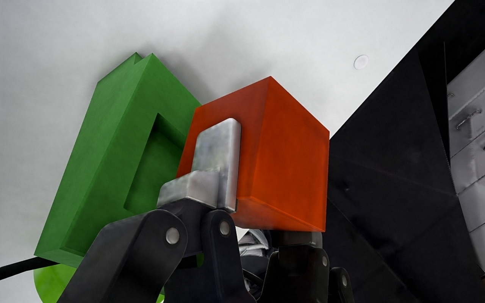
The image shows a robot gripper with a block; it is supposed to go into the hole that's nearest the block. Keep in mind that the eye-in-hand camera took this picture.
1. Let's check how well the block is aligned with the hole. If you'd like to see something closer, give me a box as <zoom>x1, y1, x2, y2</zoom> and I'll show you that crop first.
<zoom>50, 33, 320, 303</zoom>
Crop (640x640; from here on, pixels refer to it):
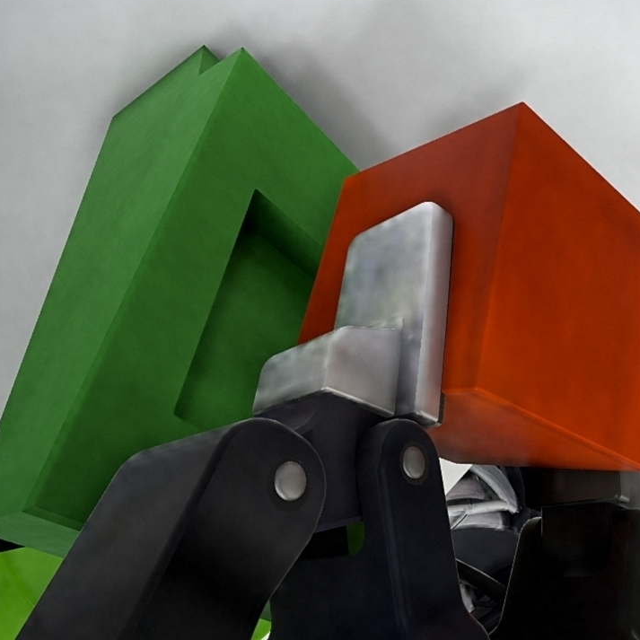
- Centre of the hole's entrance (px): [313, 353]
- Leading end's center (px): [401, 325]
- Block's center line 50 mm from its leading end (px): [587, 292]
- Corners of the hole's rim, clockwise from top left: [255, 187], [399, 315], [371, 518], [172, 414]
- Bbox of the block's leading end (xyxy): [278, 177, 488, 464]
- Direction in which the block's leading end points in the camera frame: [-0.72, 0.17, 0.67]
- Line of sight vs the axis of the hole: 50 deg
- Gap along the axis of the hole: 12.5 mm
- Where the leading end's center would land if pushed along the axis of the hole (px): [359, 339]
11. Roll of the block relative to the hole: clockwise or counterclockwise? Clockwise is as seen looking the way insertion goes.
Counterclockwise
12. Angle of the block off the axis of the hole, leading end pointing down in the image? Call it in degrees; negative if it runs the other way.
-5
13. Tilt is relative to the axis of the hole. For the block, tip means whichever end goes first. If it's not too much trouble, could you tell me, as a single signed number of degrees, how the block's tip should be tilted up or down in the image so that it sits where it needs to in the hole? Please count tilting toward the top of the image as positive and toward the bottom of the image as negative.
-5°
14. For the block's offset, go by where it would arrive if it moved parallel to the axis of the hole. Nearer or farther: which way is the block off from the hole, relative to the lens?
Farther
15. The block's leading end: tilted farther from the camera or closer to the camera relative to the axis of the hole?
Farther
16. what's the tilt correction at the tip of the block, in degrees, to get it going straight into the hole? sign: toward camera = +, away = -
+15°
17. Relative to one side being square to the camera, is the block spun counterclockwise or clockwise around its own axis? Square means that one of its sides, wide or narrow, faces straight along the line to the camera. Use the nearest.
Clockwise
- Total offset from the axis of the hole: 17.3 mm
